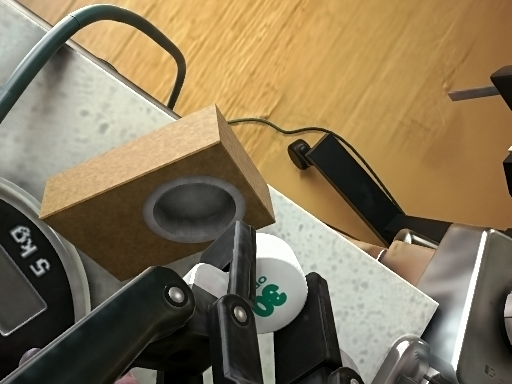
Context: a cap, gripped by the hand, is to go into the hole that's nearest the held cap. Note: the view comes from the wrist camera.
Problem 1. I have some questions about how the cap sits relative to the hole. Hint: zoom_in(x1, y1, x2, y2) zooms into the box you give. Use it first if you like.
zoom_in(110, 74, 420, 384)
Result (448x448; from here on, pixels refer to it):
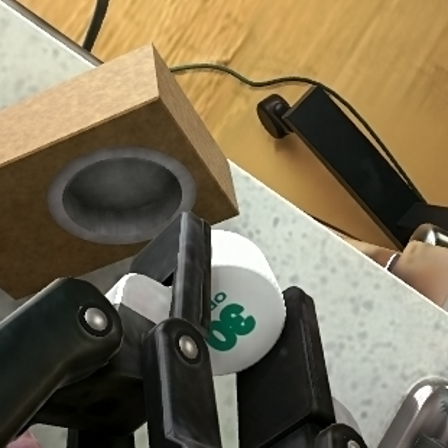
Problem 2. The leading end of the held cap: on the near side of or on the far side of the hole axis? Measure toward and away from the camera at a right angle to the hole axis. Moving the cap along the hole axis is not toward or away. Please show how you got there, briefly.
Leading end at (209, 286), hole at (122, 199)
Gap along the axis ≈ 32.9 mm
Pushed straight in, it lands at (193, 185)
Its miss has a component of 5.5 px to the near side
Scale that way ≈ 2.43 px/mm
Offset = 5.5 / 2.43 = 2.3 mm
So: near side
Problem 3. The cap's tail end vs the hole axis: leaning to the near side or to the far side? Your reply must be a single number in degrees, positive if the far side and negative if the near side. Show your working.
If it were straight, the cap would be seen about 57° from end-on
It's seen about 32° from end-on
Its tail end leans 57 - 32 = 25° to the near side, so its leading end points to the far side
So: -25
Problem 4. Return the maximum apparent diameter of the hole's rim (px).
120
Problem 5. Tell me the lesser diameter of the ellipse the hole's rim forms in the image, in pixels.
78
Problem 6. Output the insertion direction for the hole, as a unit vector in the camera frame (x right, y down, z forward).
[-0.13, -0.73, 0.68]
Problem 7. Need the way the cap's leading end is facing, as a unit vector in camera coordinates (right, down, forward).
[-0.17, -0.36, 0.92]
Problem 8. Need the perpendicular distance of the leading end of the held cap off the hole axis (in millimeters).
19.6
